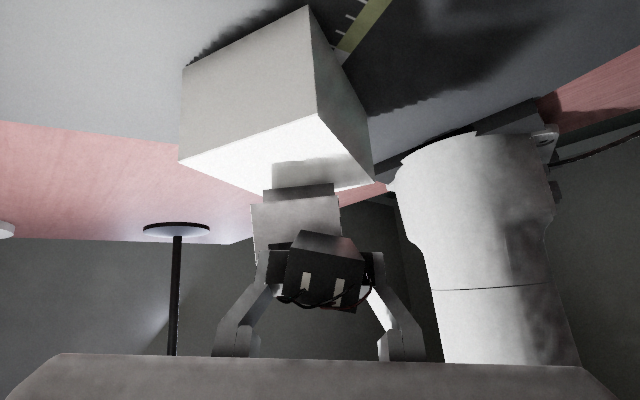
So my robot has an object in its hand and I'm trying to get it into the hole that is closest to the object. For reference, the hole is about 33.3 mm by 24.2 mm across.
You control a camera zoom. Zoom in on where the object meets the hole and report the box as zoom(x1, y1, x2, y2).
zoom(220, 140, 430, 350)
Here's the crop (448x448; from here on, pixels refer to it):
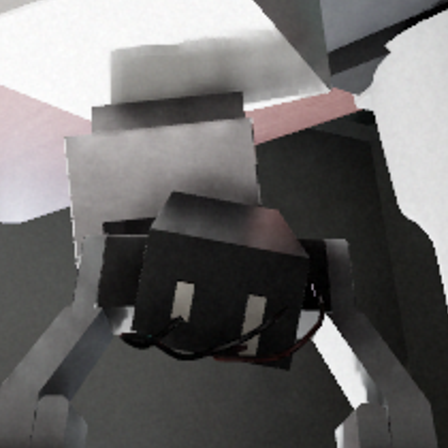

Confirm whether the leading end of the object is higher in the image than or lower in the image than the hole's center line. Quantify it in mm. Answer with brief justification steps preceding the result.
Leading end at (218, 235), hole at (167, 260)
Gap along the axis ≈ 5.1 mm
Pushed straight in, it lands at (218, 232)
Its miss has a component of 28.1 px toward the top of the picture
Scale that way ≈ 3.64 px/mm
Offset = 28.1 / 3.64 = 7.7 mm
Answer: 7.7 mm higher

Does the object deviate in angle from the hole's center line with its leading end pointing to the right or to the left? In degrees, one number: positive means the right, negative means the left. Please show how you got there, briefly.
Leading end at (218, 235)
50 mm back along its center line: (220, 288)
If it were straight, that would be at (219, 283)
The difference has a component of 0.5 px to the right
At about 5.46 px/mm, that's 0.5 / 5.46 = 0.1 mm
Its rear end leans asin(0.1 / 50) = 0° that way
Answer: 0

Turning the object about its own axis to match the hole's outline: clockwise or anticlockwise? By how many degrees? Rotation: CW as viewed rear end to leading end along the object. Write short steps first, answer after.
Across its leading end, its midline runs from (165, 225) to (272, 245)
Matched to the hole, that would run from (165, 240) to (272, 229)
So it's rolled about 16° clockwise
Answer: 16 deg anticlockwise

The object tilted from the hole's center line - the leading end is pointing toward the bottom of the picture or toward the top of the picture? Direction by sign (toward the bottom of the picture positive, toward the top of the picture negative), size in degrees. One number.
-1

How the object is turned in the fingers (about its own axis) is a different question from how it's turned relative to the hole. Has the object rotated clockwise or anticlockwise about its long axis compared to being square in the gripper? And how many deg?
9 deg clockwise
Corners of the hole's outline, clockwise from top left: (102, 222), (222, 210), (231, 297), (111, 310)
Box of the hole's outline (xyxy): [102, 210, 231, 310]
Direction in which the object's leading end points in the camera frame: [0.01, -0.02, 1.00]
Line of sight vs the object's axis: 11 deg
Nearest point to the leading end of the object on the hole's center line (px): (165, 264)
